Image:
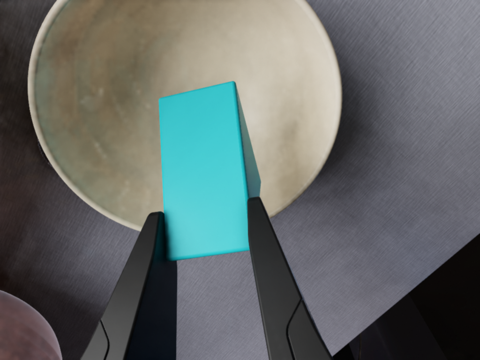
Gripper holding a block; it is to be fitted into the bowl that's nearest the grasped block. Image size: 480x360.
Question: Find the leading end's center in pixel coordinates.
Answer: [212, 141]
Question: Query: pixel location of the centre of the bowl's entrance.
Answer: [191, 122]
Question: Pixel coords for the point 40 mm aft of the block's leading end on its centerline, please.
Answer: [189, 196]
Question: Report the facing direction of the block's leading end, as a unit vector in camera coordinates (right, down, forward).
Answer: [0.10, -0.47, 0.88]
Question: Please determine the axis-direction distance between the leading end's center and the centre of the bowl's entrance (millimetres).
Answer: 9.5 mm
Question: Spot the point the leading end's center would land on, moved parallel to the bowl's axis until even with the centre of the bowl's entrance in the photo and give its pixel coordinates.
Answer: [211, 131]
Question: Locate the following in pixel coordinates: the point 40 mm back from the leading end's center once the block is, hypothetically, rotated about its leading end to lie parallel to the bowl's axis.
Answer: [216, 204]
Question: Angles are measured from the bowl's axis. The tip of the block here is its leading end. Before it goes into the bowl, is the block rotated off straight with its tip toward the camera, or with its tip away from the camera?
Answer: It's rotated with its tip away from the camera.
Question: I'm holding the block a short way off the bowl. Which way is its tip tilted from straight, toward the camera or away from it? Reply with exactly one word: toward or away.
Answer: away
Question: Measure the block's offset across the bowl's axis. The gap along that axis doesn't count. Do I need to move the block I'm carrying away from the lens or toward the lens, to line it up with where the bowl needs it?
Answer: I need to move it toward the lens.
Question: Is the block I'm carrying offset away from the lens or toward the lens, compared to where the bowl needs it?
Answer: It's offset away from the lens.
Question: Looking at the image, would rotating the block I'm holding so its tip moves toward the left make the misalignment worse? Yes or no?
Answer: No
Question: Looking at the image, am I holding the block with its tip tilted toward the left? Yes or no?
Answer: No
